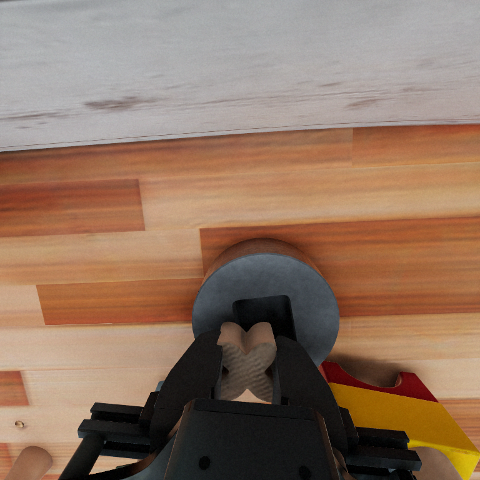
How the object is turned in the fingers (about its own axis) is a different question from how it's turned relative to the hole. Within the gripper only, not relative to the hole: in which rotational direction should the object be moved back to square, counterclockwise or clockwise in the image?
Clockwise

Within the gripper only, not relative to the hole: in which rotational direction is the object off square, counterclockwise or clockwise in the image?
Counterclockwise

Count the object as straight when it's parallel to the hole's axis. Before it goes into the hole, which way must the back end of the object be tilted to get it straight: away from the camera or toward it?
The back end must be tilted 12° away from the camera.

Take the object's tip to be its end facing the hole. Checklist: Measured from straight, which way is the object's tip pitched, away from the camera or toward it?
The tip is pitched 12° away from the camera.

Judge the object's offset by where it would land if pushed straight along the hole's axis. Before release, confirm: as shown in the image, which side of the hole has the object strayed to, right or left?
Left

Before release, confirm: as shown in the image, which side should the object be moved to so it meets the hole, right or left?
Right

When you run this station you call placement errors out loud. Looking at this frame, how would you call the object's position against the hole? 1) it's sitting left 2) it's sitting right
1

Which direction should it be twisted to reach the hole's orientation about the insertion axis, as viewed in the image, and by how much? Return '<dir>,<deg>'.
counterclockwise,8

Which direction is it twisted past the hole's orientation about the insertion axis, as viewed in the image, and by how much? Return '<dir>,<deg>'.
clockwise,8

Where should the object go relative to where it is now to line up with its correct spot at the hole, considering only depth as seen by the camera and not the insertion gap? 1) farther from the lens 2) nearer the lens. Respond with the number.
2

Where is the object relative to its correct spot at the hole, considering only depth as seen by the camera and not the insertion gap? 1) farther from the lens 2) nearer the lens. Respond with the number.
1

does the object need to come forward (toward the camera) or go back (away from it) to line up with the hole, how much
forward, 10.5 mm
